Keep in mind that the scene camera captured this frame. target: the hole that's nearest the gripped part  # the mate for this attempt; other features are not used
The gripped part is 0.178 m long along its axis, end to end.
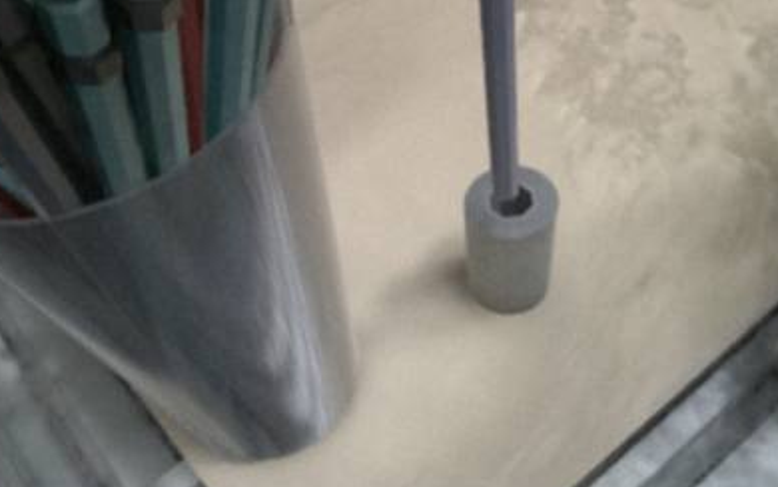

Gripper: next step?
Tilt the gripped part's tail end 3° right and 3° toward the camera, pivoting on its leading end. Move the gripped part 11.1 mm away from the camera. Then guide it straight in.
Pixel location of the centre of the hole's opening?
(511, 200)
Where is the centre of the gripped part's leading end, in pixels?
(505, 193)
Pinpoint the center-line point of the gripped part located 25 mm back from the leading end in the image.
(501, 116)
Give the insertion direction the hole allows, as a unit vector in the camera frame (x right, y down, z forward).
[0.13, 0.47, 0.87]
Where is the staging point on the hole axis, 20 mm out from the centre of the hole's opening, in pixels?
(512, 149)
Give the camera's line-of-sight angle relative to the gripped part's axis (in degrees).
44
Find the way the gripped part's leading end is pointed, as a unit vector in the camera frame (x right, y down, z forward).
[0.17, 0.51, 0.84]
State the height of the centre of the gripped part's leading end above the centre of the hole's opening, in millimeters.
15.8
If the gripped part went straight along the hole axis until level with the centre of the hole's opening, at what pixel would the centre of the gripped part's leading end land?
(504, 231)
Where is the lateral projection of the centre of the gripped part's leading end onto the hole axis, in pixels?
(512, 161)
